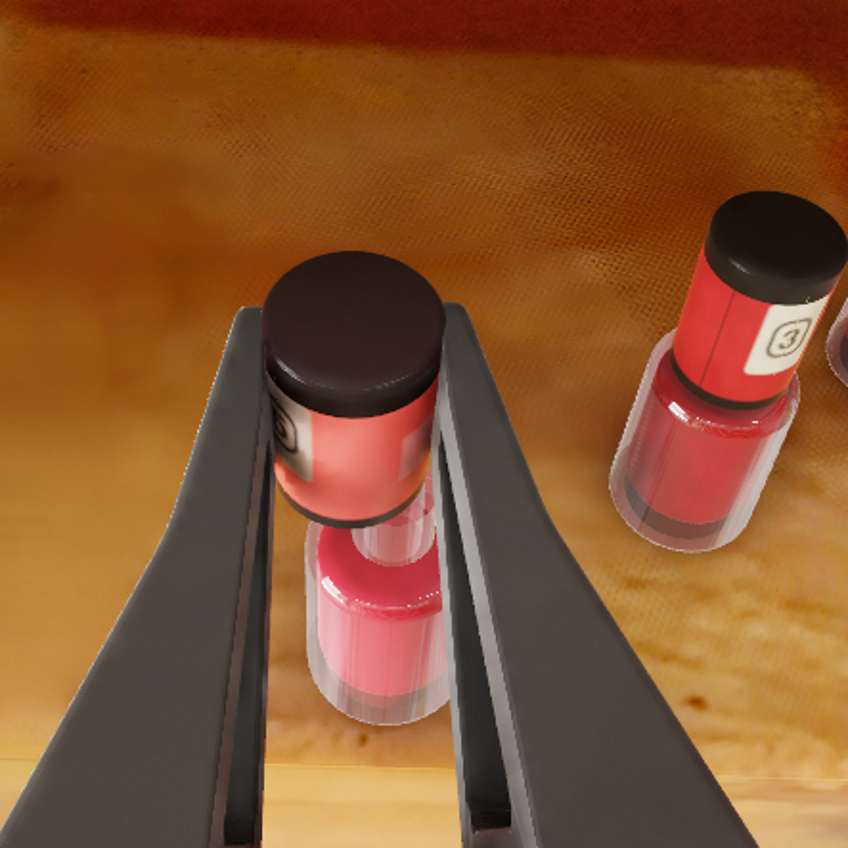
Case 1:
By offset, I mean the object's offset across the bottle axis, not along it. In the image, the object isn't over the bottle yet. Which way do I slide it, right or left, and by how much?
Right, 6.5 mm

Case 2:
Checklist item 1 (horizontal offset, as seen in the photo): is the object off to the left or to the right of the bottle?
Left

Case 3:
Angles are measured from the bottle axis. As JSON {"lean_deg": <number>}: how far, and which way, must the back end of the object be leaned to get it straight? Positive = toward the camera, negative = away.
{"lean_deg": -4}

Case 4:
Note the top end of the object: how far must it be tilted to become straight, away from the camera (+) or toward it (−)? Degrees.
4°

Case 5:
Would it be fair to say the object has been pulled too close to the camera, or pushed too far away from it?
pulled

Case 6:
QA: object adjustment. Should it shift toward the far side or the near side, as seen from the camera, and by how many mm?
Far side, 2.1 mm
